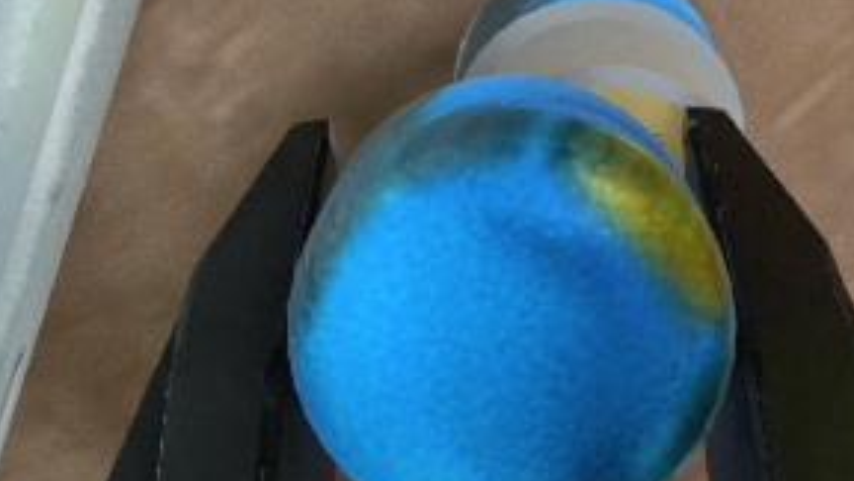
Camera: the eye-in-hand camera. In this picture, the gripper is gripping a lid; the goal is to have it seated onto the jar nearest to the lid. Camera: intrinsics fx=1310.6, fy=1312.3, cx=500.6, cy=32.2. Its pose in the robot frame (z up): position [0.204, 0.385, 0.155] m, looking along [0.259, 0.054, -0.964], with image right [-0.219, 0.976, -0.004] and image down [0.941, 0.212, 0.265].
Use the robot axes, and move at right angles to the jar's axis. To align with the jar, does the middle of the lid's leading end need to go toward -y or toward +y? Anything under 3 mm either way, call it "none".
+y
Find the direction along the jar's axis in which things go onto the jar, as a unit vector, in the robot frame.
[0.00, 0.00, -1.00]
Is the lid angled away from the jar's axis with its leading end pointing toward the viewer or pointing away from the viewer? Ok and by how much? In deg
away, 7°
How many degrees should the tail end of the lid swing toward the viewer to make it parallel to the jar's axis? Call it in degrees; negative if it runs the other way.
-7
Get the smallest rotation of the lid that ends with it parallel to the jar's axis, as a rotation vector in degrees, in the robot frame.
[-2, 7, 0]
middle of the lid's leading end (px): (511, 262)
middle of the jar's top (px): (607, 201)
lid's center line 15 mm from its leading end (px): (511, 325)
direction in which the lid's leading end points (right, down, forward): [0.01, -0.14, 0.99]
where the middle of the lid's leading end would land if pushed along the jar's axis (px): (510, 208)
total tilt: 7°
